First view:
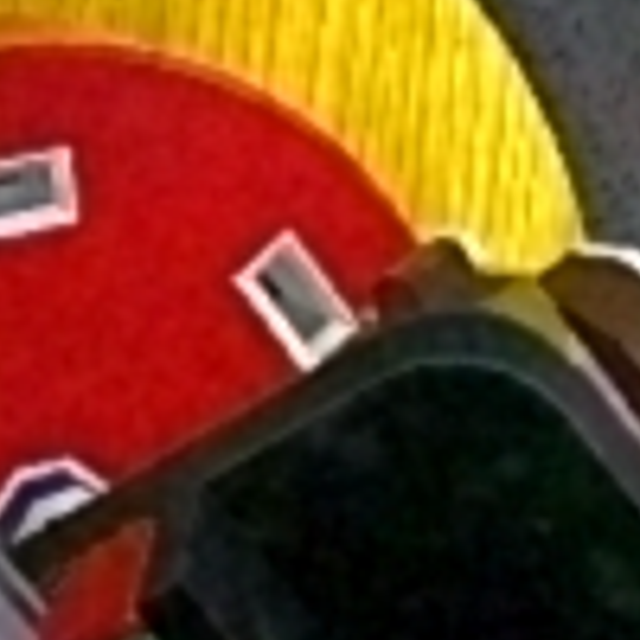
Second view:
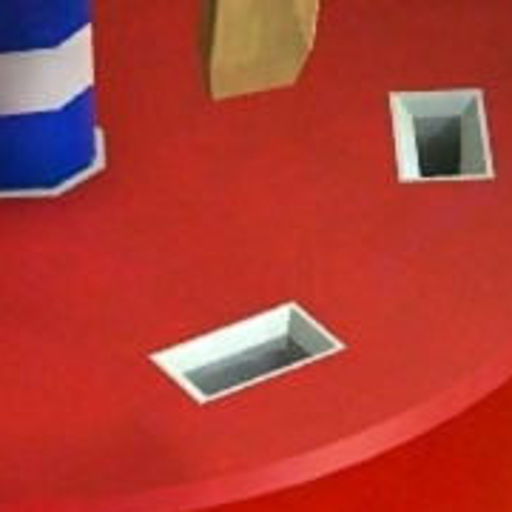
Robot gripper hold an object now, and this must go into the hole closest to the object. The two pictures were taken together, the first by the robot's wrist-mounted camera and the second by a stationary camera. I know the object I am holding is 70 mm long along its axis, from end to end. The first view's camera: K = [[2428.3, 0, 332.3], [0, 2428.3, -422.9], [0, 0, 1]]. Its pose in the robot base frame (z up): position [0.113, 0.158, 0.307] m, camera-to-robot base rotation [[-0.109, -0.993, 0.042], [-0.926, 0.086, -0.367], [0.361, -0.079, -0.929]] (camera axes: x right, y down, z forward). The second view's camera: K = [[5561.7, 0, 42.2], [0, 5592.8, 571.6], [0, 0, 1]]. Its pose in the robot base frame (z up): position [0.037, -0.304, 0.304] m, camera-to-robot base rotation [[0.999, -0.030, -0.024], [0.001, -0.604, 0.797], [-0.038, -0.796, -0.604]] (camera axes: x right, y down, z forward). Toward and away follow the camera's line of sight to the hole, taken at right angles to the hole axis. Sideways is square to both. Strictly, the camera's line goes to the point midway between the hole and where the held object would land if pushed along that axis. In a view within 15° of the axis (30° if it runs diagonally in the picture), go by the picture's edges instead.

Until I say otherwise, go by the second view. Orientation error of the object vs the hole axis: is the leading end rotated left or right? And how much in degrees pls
Left, 6.4 degrees
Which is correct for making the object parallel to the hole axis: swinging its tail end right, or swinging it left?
Left
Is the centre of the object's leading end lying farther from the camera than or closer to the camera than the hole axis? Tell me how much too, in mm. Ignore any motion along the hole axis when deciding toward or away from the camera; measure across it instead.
Farther, 0.4 mm
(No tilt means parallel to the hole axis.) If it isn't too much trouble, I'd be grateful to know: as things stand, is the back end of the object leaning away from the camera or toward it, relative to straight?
Toward
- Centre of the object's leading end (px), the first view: [376, 344]
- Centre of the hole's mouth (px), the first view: [297, 302]
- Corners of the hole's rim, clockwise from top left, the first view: [248, 279], [286, 244], [346, 324], [308, 359]
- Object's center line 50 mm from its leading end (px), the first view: [616, 397]
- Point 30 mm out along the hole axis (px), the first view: [399, 360]
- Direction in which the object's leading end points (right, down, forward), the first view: [-0.39, 0.19, 0.90]
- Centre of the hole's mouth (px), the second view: [247, 352]
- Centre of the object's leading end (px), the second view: [249, 89]
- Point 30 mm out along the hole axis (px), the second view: [241, 36]
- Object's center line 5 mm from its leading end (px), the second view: [255, 37]
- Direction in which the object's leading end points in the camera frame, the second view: [-0.07, 0.76, 0.64]
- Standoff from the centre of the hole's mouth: 24.8 mm
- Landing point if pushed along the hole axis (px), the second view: [254, 349]
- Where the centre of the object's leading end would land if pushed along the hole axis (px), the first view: [293, 298]
